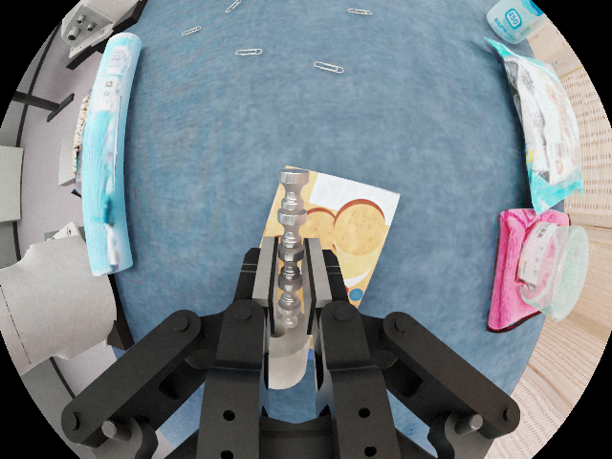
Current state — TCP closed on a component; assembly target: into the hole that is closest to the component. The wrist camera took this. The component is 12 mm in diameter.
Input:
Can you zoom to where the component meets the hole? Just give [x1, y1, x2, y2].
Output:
[250, 240, 360, 350]
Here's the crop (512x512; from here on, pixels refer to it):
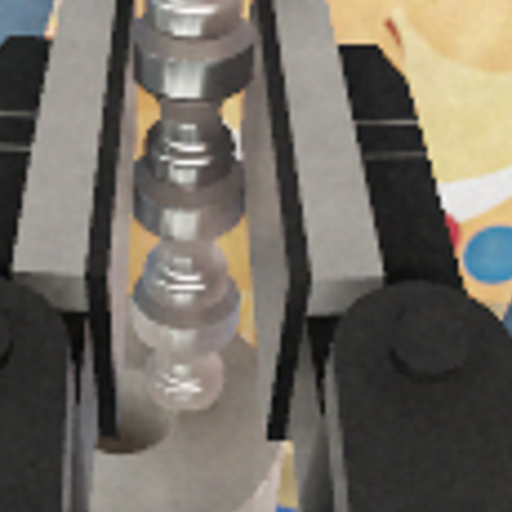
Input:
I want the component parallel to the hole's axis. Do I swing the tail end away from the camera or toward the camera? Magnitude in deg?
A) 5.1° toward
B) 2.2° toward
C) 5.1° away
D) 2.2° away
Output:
A
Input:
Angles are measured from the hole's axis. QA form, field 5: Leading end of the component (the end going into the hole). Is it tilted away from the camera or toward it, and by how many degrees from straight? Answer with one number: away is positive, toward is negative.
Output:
-5.1°
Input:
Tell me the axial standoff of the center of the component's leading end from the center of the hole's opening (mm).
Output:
3.8 mm
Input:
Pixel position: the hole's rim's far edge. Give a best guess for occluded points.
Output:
[120, 367]
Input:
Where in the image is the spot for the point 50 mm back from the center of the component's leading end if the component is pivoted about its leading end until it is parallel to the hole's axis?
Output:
[191, 43]
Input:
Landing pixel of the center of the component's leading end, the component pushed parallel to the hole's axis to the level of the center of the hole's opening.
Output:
[184, 408]
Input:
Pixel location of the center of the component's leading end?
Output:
[184, 389]
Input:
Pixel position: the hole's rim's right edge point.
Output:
[176, 409]
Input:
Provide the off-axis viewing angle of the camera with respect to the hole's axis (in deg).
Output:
36.1°
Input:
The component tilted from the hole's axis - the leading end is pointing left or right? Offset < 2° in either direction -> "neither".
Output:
neither
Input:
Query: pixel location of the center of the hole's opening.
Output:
[120, 410]
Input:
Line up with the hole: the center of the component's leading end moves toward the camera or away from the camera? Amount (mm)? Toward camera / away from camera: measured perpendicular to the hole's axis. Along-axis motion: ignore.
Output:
toward, 0.2 mm
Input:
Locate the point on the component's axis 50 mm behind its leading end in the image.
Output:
[193, 18]
